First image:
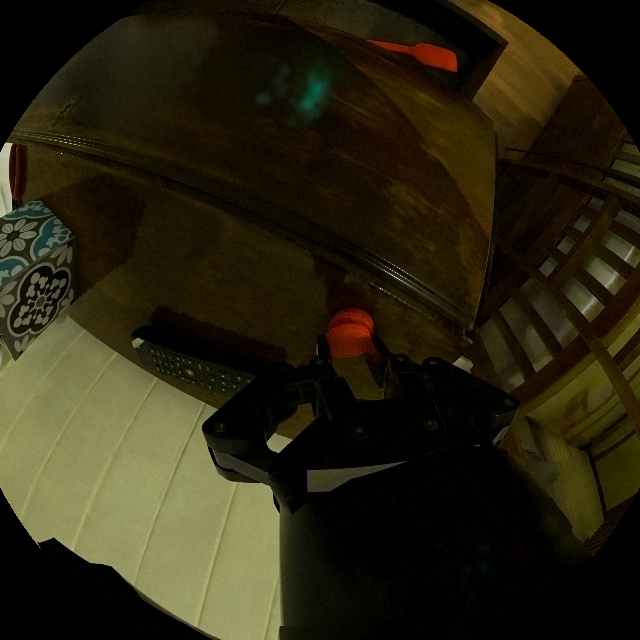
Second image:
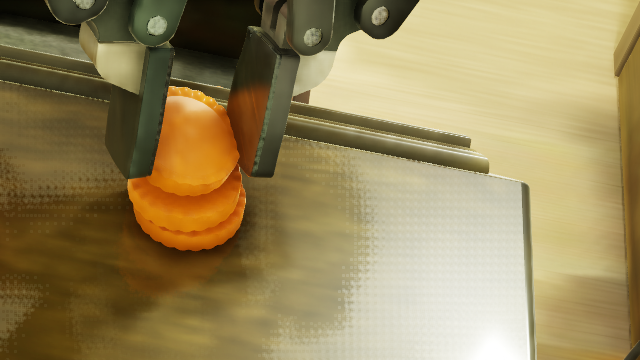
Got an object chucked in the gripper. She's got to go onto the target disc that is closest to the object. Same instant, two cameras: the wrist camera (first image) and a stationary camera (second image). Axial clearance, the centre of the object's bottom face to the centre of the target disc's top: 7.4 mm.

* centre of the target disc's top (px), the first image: (349, 334)
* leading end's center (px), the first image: (347, 337)
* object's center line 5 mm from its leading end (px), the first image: (348, 343)
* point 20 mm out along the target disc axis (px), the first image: (348, 354)
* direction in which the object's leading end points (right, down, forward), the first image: [-0.04, -0.77, 0.64]
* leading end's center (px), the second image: (179, 146)
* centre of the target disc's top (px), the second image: (186, 173)
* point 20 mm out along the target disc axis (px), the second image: (193, 124)
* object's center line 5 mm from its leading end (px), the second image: (184, 137)
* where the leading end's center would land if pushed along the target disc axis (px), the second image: (176, 164)
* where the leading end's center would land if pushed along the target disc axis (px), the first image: (347, 330)
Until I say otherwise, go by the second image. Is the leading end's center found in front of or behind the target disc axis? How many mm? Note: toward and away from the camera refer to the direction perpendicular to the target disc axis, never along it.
behind, 3 mm
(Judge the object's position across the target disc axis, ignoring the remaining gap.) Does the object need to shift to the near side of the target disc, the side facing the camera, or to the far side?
near
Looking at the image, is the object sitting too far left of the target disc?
Yes
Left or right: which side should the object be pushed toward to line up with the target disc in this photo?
right
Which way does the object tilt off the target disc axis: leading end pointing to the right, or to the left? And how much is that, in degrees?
left, 14 degrees
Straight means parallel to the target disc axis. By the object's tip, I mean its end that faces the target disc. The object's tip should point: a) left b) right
b
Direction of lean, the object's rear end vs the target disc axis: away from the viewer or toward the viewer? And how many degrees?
toward, 9 degrees
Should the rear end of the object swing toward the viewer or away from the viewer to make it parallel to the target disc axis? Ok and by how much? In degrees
away, 9 degrees
